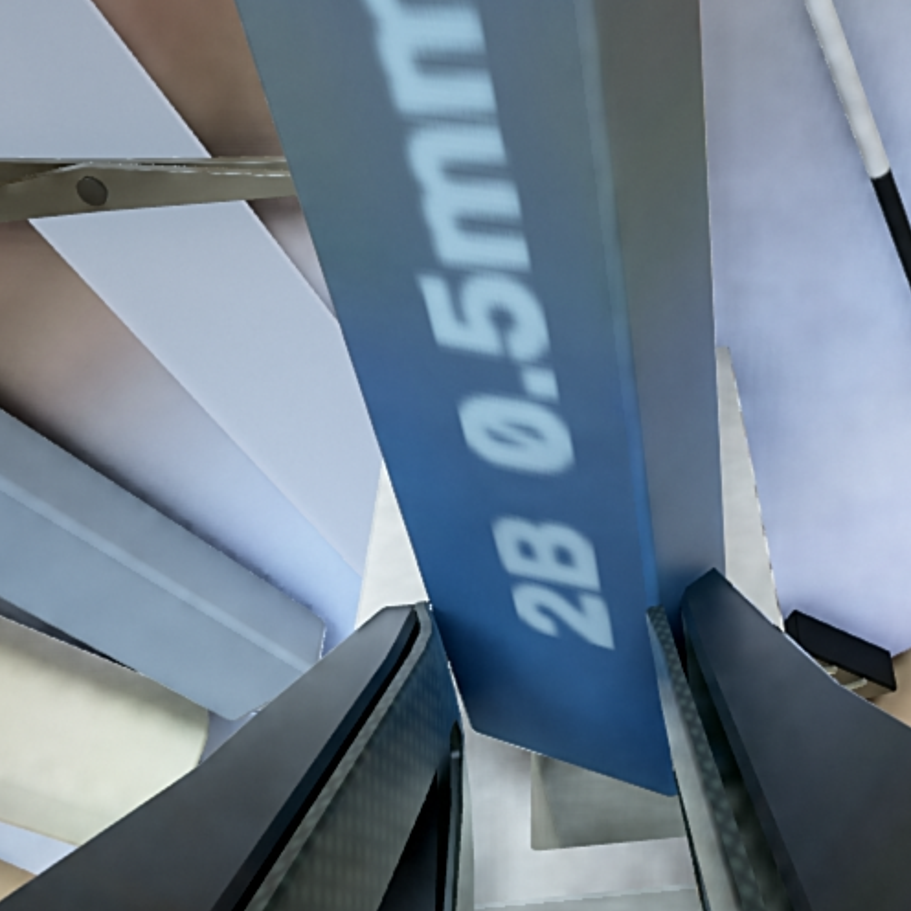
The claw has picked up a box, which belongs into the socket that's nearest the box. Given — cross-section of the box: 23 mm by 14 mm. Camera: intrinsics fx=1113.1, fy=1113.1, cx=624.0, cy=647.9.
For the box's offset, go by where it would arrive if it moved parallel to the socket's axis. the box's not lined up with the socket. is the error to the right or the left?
to the left
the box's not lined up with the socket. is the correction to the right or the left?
to the right
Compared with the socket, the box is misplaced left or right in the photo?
Left
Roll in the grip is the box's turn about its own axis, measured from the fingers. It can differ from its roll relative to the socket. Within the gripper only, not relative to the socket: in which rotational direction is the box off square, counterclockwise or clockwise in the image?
Clockwise
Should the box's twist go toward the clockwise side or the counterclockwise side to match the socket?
counterclockwise
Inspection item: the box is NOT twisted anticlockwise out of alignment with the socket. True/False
True
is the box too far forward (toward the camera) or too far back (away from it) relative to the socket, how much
too far forward, 1.0 mm
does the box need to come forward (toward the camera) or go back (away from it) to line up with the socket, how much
back, 1.0 mm
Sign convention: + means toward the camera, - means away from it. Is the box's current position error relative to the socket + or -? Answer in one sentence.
The error is +.
